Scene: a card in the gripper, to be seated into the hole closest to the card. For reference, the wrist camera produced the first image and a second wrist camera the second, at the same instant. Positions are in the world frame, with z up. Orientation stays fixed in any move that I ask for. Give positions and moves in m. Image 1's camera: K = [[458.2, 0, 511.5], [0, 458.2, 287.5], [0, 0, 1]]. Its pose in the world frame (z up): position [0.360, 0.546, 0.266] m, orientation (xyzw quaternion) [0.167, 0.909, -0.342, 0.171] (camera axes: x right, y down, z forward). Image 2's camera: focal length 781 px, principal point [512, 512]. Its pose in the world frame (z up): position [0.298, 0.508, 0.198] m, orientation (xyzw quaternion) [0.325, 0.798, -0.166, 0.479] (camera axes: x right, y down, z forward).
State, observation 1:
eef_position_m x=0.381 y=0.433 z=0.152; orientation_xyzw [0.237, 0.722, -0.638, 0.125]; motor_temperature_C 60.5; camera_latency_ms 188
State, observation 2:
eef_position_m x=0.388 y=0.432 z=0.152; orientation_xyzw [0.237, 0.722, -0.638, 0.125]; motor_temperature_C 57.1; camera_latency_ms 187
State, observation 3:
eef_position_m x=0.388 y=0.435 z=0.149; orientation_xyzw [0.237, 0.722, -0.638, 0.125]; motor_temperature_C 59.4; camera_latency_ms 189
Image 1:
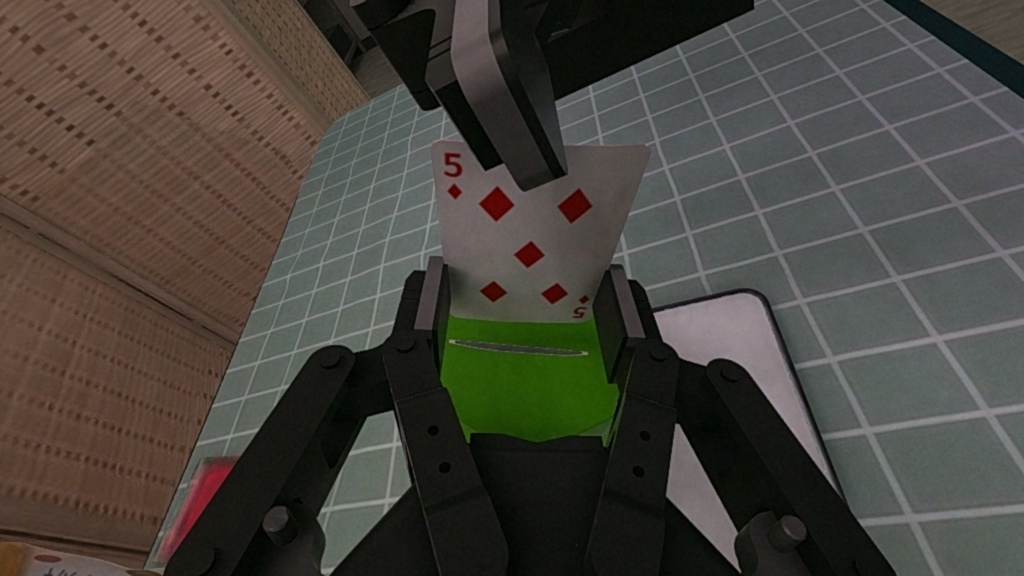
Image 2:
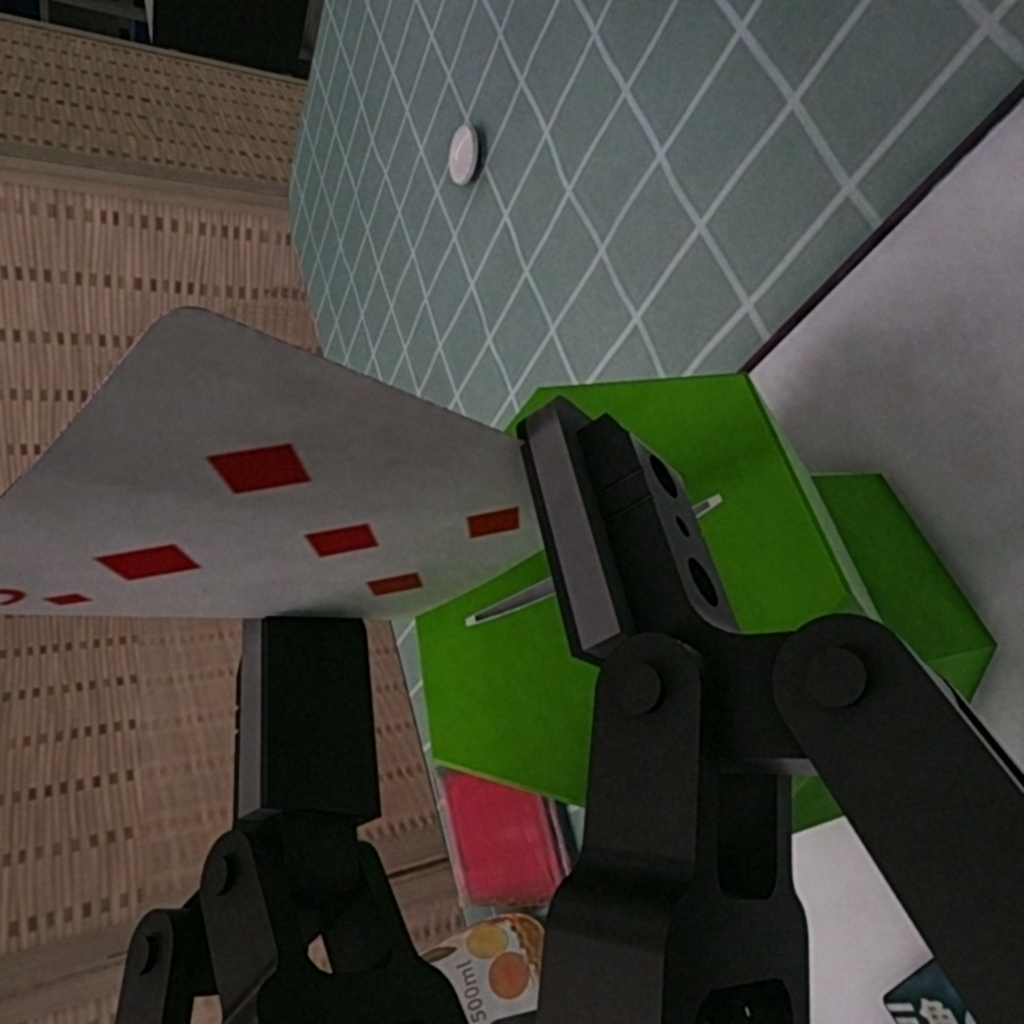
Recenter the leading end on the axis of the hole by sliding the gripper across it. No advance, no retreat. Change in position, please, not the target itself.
x=-0.004 y=-0.005 z=-0.003
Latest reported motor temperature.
59.4 C
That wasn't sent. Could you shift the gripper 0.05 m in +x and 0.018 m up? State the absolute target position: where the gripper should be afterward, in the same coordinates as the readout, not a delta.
x=0.438 y=0.435 z=0.167
